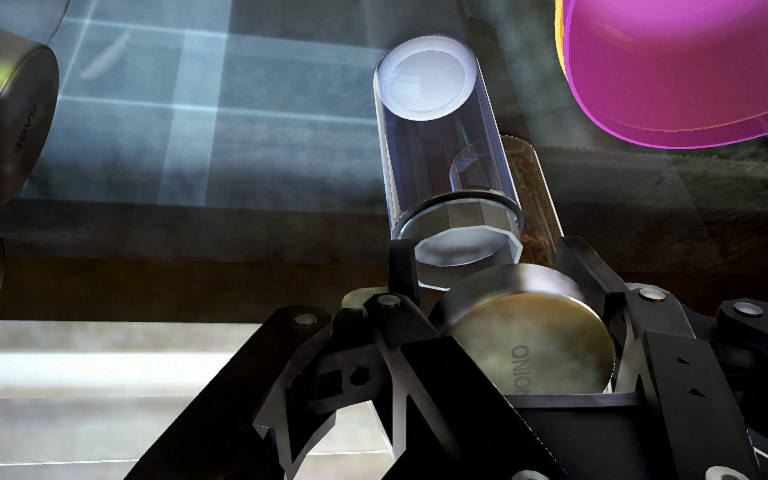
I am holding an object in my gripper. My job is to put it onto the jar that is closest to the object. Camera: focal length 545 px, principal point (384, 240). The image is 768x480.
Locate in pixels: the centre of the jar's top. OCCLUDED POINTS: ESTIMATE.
(462, 261)
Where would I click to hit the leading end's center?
(508, 339)
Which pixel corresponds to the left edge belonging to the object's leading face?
(424, 358)
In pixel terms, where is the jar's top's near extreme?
(454, 228)
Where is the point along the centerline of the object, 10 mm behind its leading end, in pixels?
(518, 364)
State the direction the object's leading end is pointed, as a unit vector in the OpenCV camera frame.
[-0.02, -0.43, 0.90]
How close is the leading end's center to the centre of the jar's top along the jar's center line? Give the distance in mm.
35.1 mm
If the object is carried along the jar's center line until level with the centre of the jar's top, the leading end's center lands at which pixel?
(482, 226)
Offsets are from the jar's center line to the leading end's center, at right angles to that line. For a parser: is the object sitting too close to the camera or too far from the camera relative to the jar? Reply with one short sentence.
It is too close to the camera.
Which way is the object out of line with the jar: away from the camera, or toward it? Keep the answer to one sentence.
It is out of line toward the camera.
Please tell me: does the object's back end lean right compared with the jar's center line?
Yes
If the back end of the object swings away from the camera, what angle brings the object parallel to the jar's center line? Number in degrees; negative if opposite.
30
